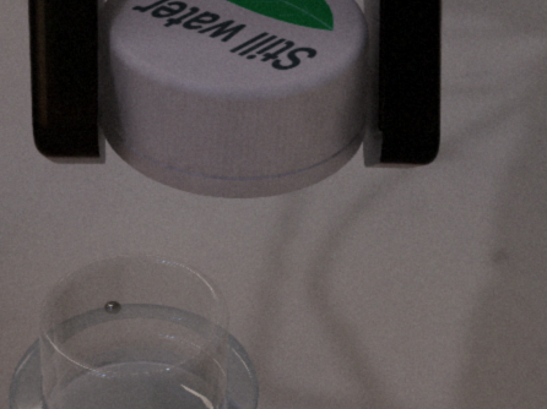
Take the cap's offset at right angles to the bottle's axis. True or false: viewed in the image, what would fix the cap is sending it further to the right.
False
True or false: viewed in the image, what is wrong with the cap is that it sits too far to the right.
True
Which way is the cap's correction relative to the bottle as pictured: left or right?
Left
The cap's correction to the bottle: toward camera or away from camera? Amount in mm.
Toward camera, 1 mm.
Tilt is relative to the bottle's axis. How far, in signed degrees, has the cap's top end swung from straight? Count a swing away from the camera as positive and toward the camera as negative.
+2°
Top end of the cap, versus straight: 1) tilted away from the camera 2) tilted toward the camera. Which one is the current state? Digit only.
1
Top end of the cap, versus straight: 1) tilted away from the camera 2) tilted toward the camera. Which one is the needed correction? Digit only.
2
